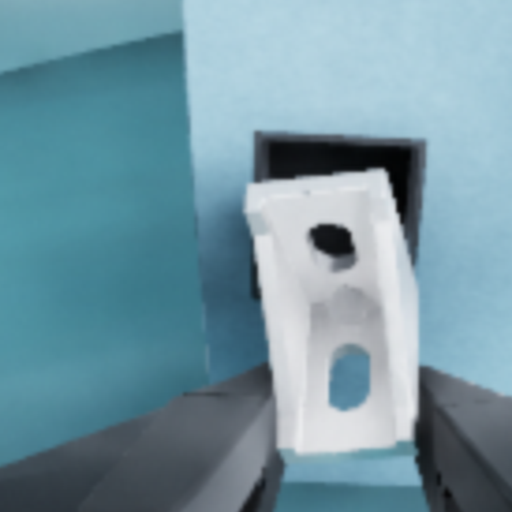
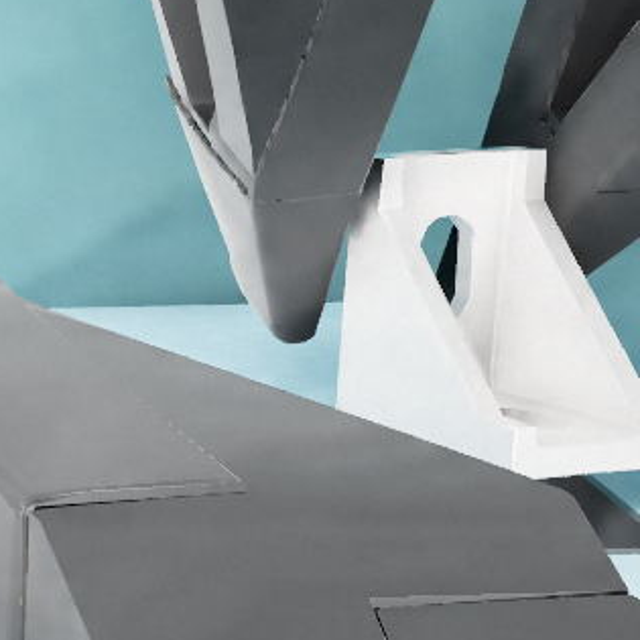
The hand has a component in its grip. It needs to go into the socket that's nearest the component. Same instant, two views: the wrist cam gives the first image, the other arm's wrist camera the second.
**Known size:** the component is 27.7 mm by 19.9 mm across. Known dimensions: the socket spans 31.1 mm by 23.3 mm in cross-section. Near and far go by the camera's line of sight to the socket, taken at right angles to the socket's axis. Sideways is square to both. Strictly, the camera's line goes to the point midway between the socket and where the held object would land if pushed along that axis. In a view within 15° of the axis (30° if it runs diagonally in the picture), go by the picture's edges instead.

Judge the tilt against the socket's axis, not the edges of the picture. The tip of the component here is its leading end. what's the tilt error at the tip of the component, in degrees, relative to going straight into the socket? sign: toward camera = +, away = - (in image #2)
+6.6°

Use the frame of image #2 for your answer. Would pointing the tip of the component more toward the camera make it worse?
Yes

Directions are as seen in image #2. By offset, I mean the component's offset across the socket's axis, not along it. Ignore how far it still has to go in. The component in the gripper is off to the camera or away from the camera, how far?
To the camera, 2.4 mm.

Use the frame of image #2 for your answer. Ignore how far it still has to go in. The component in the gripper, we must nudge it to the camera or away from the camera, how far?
Away from the camera, 2.4 mm.

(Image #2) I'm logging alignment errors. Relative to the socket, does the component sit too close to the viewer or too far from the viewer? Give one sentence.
It sits too close to the viewer.

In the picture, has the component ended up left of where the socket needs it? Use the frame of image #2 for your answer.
No

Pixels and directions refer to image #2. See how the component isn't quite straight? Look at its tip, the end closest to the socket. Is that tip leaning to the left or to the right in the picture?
Right
